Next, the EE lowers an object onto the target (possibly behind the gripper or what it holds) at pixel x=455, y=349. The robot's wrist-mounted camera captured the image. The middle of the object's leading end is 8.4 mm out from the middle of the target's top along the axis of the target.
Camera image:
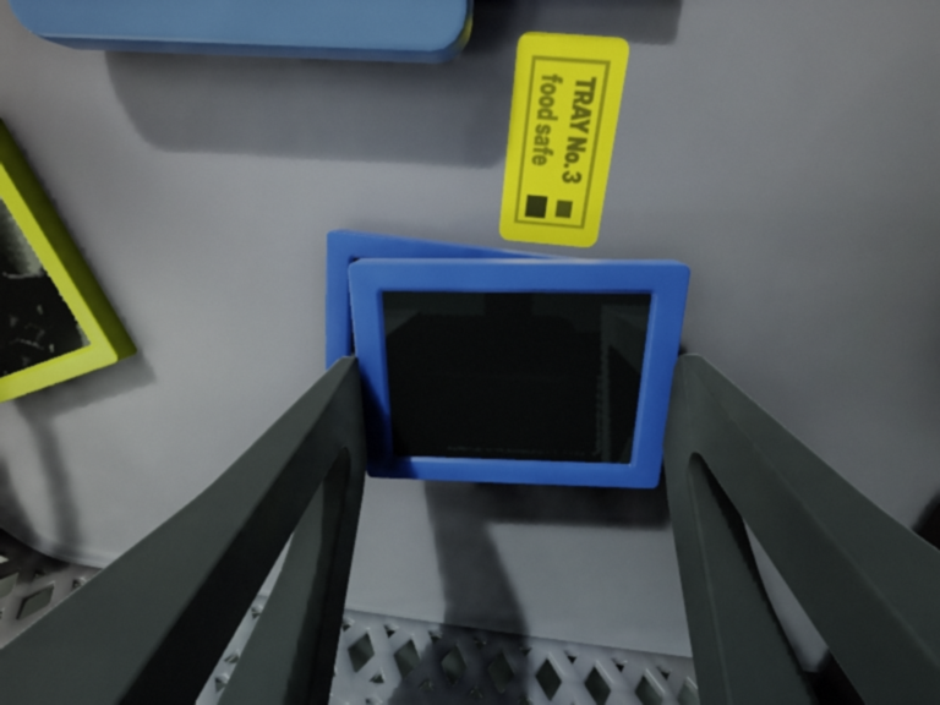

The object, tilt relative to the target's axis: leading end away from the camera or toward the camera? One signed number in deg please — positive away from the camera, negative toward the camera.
0
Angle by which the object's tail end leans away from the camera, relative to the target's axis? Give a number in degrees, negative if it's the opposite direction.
0
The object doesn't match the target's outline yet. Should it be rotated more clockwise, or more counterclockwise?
It should be rotated more clockwise.
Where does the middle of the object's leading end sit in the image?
(511, 370)
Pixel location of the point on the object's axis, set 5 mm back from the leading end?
(511, 381)
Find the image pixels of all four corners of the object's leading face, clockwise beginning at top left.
(356, 257), (679, 259), (649, 471), (374, 461)
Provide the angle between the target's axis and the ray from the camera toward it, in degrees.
20
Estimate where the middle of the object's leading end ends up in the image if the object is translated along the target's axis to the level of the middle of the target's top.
(511, 355)
